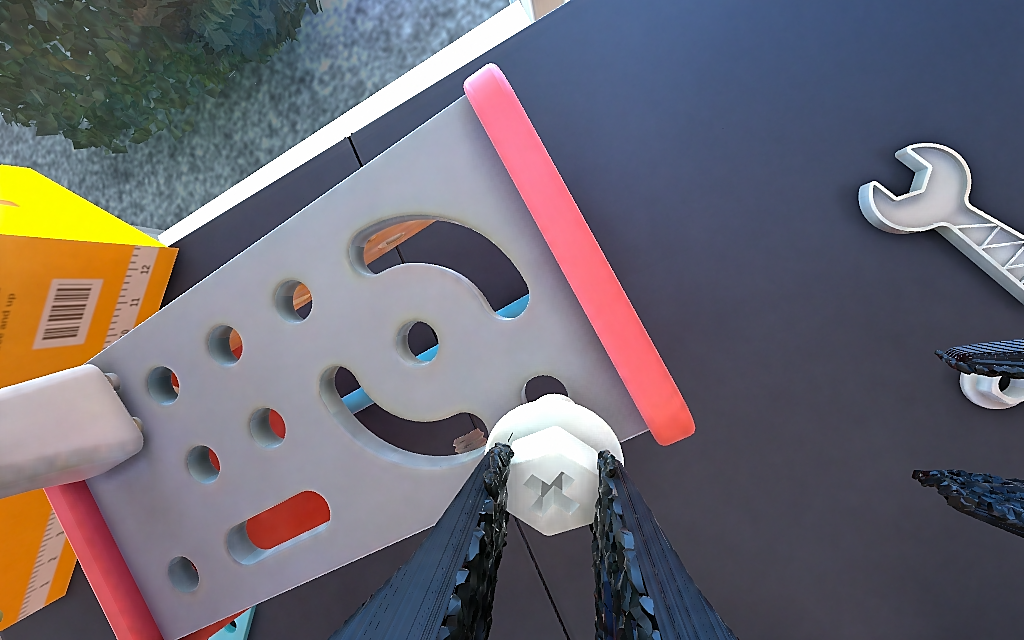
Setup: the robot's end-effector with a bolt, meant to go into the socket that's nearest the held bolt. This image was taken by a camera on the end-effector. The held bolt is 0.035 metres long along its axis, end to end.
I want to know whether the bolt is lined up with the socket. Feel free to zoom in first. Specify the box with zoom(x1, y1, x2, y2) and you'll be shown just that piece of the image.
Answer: zoom(490, 350, 690, 550)
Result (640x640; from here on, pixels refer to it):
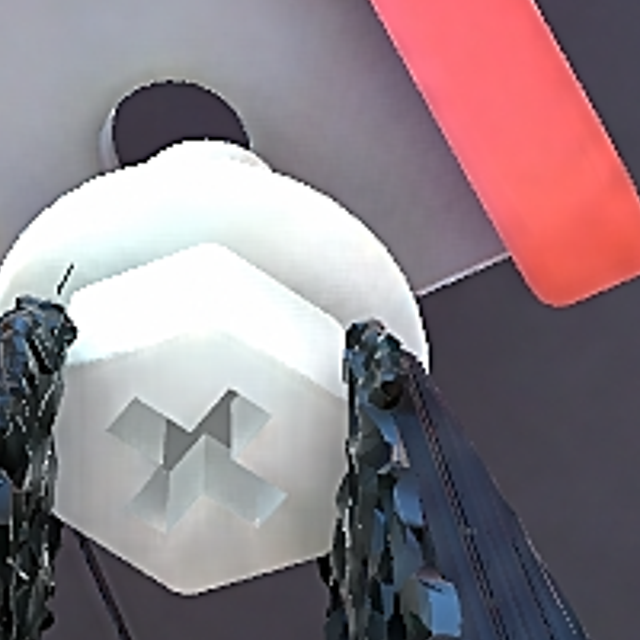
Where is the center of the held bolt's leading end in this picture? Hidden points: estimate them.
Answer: x=210, y=198
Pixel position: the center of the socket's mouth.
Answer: x=173, y=157
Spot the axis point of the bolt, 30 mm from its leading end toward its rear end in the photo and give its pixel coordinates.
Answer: x=204, y=408
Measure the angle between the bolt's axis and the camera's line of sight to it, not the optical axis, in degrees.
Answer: 30 degrees
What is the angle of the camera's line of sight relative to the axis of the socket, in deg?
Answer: 16 degrees
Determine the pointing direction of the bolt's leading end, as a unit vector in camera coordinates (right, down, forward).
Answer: [0.13, -0.28, 0.95]
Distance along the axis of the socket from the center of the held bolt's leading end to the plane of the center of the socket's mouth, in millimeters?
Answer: 4.6 mm
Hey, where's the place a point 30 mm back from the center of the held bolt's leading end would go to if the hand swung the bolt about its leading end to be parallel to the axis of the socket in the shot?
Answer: x=177, y=322
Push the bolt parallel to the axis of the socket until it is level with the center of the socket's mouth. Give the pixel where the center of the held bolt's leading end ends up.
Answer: x=213, y=184
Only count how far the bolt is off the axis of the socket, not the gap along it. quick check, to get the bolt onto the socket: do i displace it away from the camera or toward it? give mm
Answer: toward the camera, 1.2 mm
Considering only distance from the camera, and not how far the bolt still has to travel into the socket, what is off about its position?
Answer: It is too far from the camera
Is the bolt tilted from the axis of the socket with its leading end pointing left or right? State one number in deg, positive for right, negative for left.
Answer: -7
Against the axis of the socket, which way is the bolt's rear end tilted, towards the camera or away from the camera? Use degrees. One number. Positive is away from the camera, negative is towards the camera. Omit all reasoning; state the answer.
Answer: 11
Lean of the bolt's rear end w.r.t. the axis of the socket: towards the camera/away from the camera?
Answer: Away
